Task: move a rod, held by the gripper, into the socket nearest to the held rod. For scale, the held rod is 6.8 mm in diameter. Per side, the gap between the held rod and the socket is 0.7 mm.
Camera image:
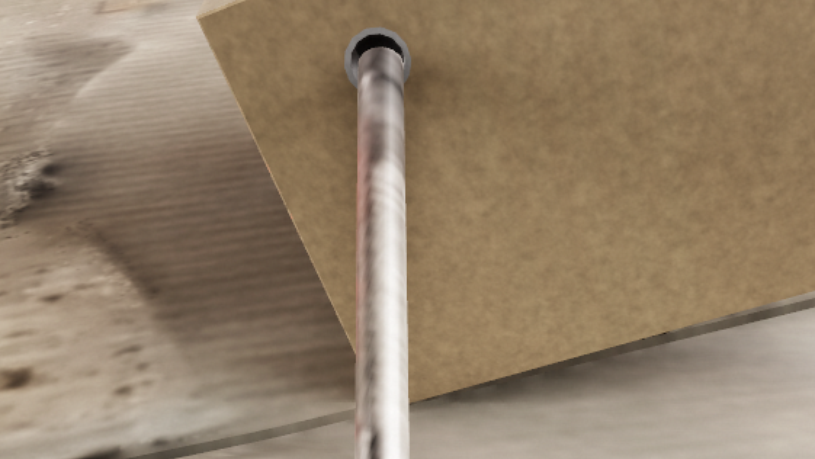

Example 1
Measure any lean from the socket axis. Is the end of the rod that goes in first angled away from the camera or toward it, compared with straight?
toward

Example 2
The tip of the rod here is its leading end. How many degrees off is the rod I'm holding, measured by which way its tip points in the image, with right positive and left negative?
-2°

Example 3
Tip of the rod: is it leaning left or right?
Left.
